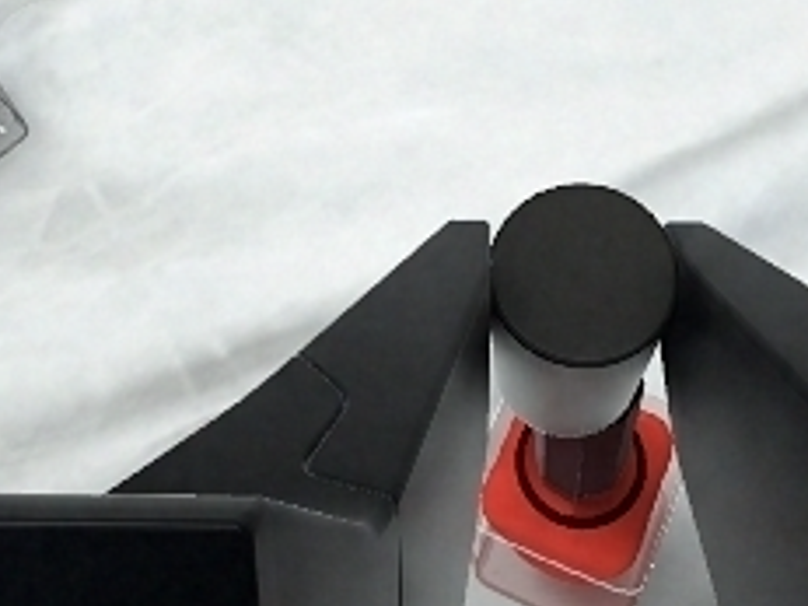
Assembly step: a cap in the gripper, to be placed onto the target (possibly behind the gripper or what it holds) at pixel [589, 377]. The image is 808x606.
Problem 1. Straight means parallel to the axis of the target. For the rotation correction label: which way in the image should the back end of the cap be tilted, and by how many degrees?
Left, 1.8°
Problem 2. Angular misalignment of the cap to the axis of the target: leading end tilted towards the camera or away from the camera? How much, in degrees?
away, 8.3 degrees
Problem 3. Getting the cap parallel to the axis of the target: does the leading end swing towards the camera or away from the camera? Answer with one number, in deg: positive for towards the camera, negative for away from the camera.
8.3
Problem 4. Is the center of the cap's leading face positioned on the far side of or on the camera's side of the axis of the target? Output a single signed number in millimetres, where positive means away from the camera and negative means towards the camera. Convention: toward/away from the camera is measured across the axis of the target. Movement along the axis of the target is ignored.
0.9
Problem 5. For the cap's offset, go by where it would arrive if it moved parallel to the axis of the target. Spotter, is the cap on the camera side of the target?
No
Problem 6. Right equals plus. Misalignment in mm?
-2.8 mm
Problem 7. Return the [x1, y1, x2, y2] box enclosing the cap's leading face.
[493, 291, 639, 437]
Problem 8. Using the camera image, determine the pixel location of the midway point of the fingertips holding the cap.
[558, 272]
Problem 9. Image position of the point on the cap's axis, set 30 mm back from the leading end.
[580, 285]
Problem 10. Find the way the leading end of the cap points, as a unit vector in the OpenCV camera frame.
[0.03, 0.43, 0.90]
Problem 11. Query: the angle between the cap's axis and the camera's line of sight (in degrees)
13.4 degrees
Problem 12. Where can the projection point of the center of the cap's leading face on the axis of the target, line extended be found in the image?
[589, 373]
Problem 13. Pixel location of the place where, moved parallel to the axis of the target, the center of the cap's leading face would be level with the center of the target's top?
[566, 367]
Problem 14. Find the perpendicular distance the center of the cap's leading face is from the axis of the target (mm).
2.9 mm
